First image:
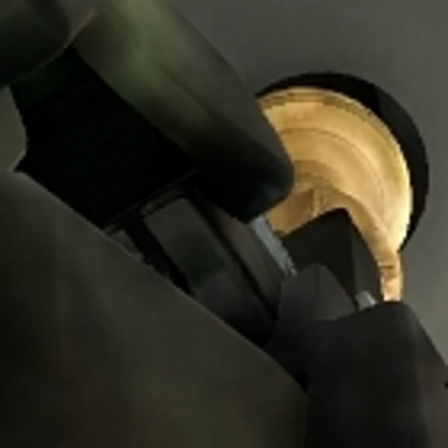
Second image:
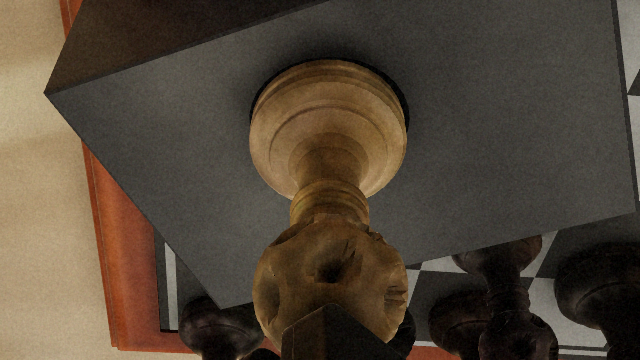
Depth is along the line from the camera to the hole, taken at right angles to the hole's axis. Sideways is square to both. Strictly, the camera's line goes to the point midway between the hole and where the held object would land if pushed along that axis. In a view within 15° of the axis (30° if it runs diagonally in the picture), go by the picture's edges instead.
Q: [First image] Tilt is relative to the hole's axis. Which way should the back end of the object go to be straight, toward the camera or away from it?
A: Away from the camera, by 6°.
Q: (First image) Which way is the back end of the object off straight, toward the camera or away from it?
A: Toward the camera, by 6°.
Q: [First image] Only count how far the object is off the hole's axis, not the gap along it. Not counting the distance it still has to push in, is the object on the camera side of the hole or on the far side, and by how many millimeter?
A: On the camera side, 1.4 mm.
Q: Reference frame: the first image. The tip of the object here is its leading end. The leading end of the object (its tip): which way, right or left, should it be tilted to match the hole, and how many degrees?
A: Left, 6°
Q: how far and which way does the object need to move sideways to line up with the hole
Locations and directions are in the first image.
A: 2.3 mm right
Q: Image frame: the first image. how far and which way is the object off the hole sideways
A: 2.3 mm left
